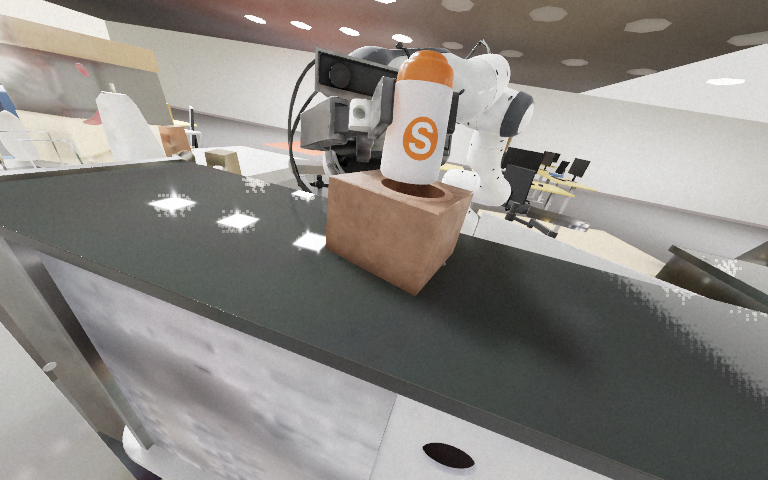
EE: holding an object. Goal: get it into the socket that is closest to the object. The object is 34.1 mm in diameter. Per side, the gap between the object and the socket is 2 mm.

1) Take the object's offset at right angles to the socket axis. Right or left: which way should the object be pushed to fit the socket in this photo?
It should be pushed to the right.
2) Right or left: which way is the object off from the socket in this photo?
It's off to the left.
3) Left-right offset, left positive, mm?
3.9 mm
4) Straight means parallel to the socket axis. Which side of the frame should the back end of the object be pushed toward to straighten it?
Right
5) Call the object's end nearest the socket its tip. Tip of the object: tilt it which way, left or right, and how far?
2° to the left
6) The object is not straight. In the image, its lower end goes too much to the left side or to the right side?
right
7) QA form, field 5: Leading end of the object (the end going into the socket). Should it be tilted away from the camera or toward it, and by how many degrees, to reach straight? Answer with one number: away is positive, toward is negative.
2°
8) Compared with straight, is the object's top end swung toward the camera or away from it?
The top end is swung away from the camera.
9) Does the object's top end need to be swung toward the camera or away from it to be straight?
The top end needs to be swung toward the camera.
